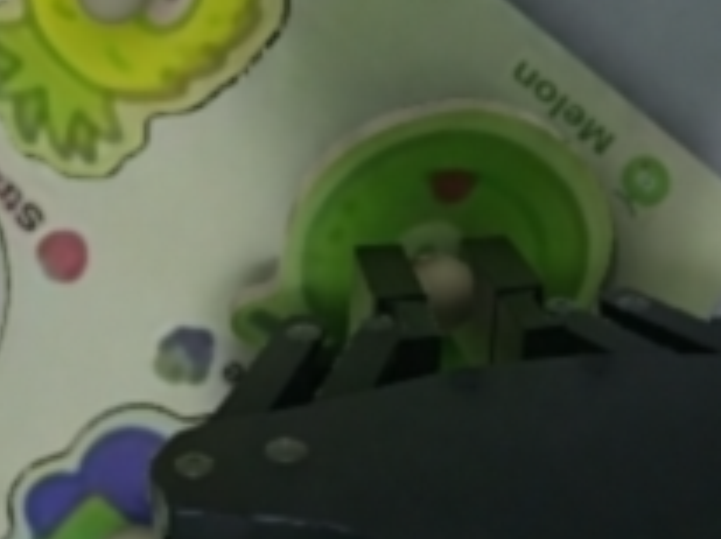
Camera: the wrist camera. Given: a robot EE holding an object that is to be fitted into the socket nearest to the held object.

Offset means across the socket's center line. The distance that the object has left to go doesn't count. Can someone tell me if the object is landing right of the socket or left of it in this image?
It's landing left of it.
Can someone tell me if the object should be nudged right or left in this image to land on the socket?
It should be nudged right.
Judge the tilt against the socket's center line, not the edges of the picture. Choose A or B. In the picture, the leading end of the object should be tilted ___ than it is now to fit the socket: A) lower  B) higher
A
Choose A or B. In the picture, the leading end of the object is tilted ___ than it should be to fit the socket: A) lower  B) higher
B
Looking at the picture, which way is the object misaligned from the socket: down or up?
Up
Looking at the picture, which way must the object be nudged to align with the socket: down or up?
Down
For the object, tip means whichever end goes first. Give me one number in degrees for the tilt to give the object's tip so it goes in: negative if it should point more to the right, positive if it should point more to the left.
-9°
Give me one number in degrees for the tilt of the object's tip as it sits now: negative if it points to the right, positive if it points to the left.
+9°
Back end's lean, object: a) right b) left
a
